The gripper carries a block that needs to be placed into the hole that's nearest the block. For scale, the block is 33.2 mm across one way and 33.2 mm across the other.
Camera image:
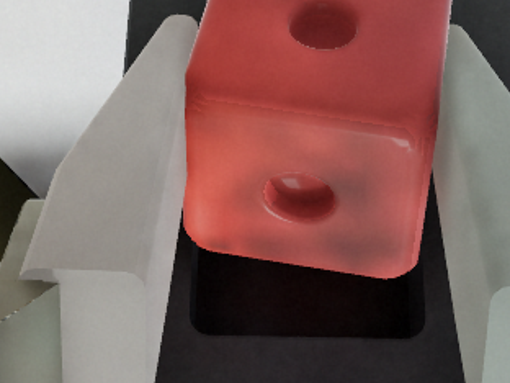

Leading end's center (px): [313, 181]
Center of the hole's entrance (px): [307, 224]
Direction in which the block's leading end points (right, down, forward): [-0.02, 0.75, 0.66]
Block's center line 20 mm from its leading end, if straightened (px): [320, 119]
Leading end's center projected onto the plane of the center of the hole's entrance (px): [312, 197]

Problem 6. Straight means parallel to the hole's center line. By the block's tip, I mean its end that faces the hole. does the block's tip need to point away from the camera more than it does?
yes

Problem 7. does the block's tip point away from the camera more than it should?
no

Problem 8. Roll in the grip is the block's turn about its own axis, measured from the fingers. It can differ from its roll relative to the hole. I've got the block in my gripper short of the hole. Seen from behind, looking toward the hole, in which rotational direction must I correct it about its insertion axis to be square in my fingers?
Counter-clockwise

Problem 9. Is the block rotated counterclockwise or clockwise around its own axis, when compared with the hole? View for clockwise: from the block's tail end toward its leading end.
Clockwise

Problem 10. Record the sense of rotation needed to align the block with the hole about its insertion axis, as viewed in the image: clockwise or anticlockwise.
anticlockwise

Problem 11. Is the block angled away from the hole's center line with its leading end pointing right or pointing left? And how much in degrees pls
1° right

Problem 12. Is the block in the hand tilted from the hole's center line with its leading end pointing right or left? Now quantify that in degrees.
1° right

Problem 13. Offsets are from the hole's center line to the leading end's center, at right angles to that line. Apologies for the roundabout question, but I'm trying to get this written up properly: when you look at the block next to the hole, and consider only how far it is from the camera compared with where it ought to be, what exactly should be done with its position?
Move it closer to the camera

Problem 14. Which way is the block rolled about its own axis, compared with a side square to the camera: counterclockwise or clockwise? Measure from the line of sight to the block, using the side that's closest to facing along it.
Clockwise

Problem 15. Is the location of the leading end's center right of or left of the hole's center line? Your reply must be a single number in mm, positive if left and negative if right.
-0.3
